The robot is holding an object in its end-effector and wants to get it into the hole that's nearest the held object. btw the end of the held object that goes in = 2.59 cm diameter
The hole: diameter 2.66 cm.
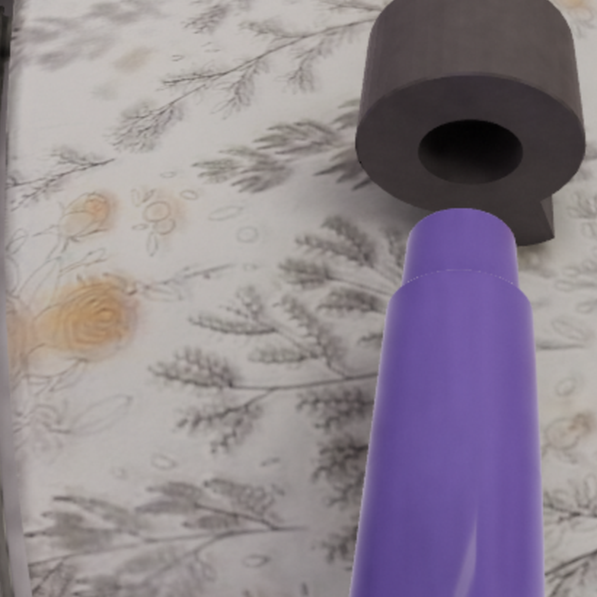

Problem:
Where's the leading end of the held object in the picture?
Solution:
[461, 243]

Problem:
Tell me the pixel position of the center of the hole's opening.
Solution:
[470, 153]

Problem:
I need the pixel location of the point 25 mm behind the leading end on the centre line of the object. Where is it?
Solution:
[459, 333]

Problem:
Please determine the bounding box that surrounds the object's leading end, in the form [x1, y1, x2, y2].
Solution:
[407, 205, 515, 277]

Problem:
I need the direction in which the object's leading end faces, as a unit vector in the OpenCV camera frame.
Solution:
[0.09, -0.64, 0.76]

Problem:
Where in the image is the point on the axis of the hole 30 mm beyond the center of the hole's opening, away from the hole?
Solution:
[468, 257]

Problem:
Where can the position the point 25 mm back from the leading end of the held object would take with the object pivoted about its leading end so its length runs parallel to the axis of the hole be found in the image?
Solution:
[458, 343]

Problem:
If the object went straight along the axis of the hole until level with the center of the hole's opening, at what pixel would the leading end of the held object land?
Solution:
[463, 146]

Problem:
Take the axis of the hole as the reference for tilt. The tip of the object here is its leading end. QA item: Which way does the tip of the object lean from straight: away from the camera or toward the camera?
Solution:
The tip leans 11° away from the camera.

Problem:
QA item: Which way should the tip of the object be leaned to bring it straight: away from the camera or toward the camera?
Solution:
The tip should be leaned 11° toward the camera.

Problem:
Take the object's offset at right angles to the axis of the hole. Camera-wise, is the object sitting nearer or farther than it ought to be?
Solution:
nearer

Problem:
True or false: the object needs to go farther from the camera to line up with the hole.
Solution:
True

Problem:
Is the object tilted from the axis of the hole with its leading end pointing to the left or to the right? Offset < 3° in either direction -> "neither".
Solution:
neither

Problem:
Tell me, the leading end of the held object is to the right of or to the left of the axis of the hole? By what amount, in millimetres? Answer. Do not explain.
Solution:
1.8 mm left

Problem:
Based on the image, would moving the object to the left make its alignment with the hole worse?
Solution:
Yes
